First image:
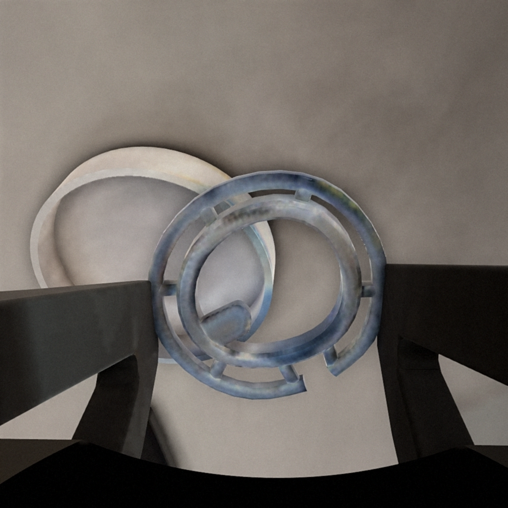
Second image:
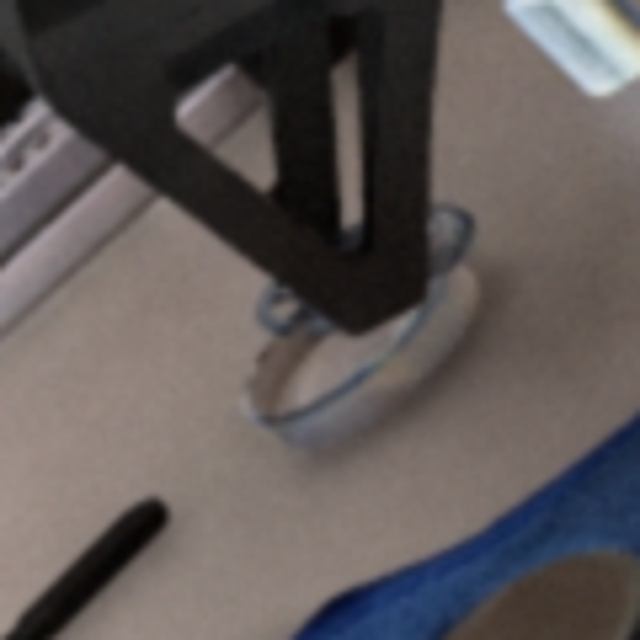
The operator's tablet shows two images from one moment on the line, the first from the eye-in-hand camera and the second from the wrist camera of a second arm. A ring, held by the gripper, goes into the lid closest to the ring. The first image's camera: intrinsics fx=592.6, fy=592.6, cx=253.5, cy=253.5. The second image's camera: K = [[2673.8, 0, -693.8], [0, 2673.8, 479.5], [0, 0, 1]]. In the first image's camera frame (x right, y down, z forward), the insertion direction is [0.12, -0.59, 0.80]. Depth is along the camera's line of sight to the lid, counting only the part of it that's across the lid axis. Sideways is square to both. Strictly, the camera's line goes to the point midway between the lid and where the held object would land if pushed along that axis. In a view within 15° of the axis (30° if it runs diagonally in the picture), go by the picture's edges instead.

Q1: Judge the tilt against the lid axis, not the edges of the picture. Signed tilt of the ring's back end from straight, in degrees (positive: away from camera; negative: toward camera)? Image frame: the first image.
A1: -15°

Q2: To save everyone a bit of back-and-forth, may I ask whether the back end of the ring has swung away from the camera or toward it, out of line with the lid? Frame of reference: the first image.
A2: Toward

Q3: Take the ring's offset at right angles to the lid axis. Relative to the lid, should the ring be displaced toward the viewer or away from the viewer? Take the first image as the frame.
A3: Away from the viewer

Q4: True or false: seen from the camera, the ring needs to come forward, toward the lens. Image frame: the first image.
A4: False

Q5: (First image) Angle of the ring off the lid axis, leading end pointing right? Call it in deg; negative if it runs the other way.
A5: -1
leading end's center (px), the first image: (271, 290)
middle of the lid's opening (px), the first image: (150, 277)
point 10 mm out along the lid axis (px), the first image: (135, 312)
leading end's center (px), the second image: (367, 278)
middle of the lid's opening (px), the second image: (341, 329)
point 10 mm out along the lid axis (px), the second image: (305, 293)
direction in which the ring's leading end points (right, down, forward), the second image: [0.56, 0.78, 0.28]
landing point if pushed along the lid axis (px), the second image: (417, 326)
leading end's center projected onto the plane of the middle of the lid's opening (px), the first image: (278, 243)

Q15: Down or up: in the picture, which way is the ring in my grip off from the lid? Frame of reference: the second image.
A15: up

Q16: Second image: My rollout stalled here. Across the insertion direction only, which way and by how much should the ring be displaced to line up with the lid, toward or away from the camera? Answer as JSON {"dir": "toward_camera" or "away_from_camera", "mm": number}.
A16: {"dir": "away_from_camera", "mm": 24.8}
